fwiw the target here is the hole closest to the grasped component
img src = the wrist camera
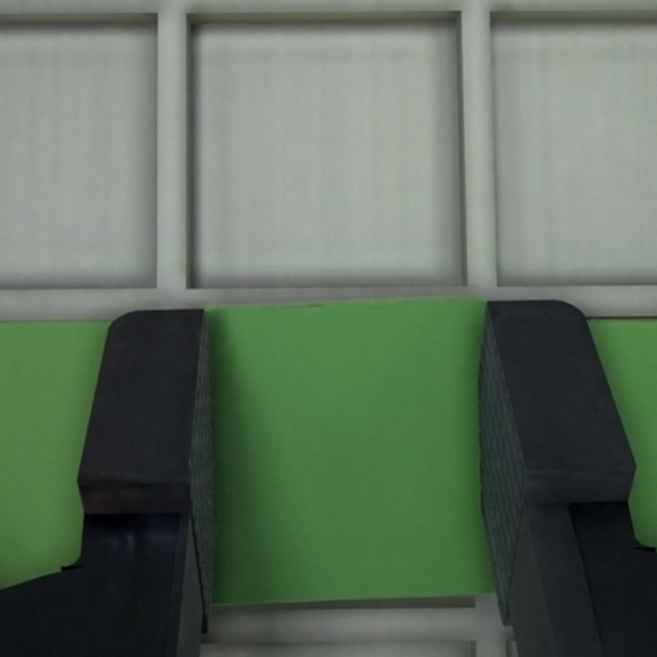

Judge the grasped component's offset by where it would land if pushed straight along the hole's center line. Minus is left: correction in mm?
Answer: -1.4 mm
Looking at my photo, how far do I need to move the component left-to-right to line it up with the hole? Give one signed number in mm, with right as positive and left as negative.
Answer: -1.4 mm
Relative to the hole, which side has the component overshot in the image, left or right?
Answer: Right
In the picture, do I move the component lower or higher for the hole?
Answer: Move it lower in the picture.
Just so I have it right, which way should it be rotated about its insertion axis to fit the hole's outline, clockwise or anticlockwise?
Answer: Clockwise
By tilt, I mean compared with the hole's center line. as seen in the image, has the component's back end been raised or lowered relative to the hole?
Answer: it's been lowered.
